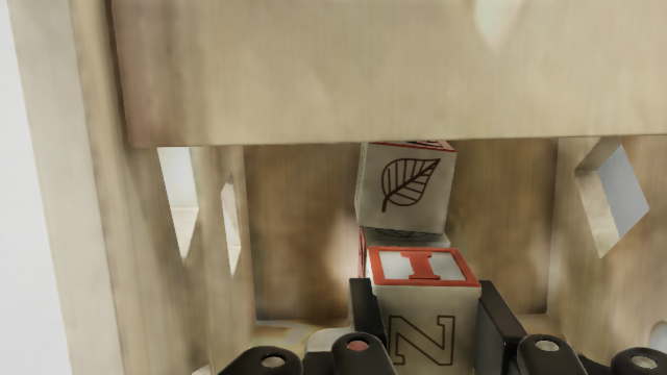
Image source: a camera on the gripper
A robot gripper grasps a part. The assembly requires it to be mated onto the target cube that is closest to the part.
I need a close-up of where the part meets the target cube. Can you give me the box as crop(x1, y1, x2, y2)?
crop(330, 160, 500, 330)
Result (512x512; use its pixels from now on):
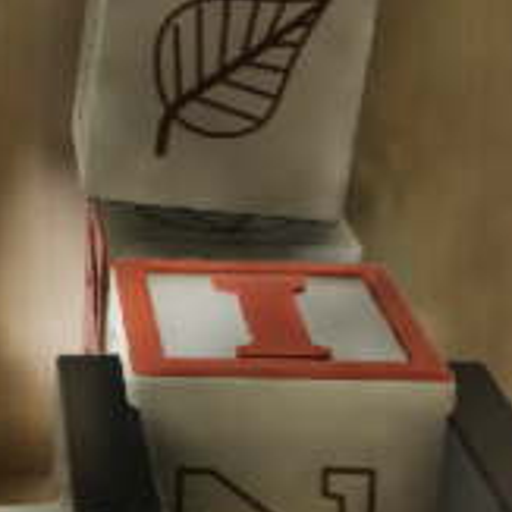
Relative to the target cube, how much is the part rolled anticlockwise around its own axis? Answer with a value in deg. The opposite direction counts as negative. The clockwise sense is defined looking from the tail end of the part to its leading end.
0
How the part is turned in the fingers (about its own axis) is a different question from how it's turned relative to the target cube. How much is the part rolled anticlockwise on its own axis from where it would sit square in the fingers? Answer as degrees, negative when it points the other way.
-1
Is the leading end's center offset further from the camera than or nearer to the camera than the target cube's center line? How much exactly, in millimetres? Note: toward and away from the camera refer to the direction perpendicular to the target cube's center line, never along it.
4 mm nearer
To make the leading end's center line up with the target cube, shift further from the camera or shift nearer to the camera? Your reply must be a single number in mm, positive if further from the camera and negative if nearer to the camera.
4
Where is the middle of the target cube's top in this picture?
(228, 366)
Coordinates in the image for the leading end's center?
(240, 392)
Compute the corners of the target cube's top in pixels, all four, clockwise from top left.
(101, 242), (368, 247), (349, 485), (92, 480)
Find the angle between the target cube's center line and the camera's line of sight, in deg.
25
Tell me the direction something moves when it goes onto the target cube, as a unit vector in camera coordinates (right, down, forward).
[0.00, -0.25, 0.97]
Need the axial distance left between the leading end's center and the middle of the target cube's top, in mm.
15
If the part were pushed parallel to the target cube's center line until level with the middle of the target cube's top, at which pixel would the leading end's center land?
(223, 338)
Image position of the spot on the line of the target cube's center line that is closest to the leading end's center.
(244, 421)
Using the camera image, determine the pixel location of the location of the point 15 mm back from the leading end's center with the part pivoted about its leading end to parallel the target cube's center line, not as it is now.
(259, 456)
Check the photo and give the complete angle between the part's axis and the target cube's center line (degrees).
0
